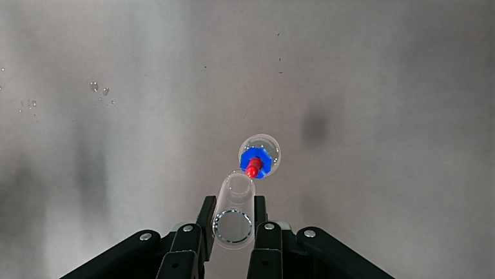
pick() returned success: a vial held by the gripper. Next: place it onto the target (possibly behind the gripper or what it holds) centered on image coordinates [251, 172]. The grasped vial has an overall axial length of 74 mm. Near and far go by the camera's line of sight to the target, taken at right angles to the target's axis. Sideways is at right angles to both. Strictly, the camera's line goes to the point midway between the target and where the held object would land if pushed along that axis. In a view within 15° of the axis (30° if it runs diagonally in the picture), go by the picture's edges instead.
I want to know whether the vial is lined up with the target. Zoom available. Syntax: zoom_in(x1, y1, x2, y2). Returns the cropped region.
zoom_in(190, 130, 290, 230)
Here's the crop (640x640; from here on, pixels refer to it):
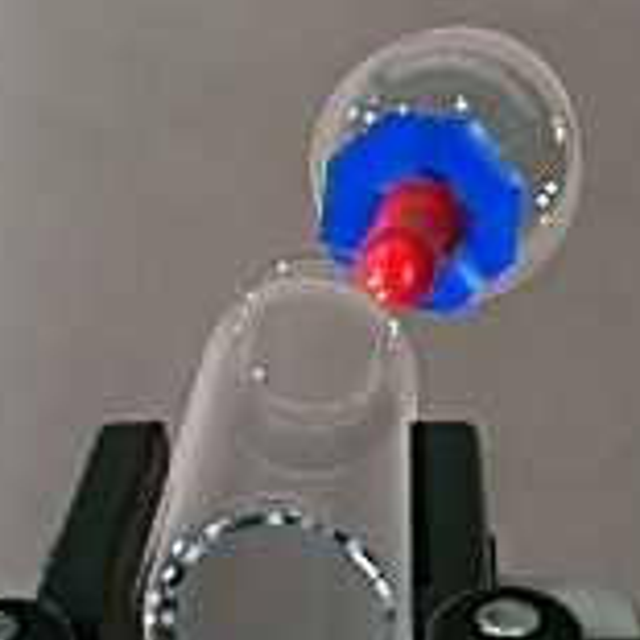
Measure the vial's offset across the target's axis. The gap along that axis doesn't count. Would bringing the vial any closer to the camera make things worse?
No
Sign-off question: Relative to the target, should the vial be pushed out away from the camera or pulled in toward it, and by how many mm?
In toward the camera, 5 mm
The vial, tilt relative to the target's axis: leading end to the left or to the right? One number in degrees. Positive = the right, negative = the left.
-10
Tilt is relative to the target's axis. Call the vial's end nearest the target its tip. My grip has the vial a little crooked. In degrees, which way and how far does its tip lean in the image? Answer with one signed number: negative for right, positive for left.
10°
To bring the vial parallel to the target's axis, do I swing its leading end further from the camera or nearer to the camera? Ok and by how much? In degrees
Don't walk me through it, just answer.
further, 3 degrees
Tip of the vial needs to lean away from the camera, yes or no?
Yes
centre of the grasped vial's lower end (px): [315, 322]
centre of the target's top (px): [391, 274]
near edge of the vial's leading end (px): [358, 253]
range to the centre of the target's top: 23.1 cm
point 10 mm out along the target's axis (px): [382, 290]
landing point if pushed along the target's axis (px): [343, 281]
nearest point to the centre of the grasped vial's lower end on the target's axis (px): [368, 316]
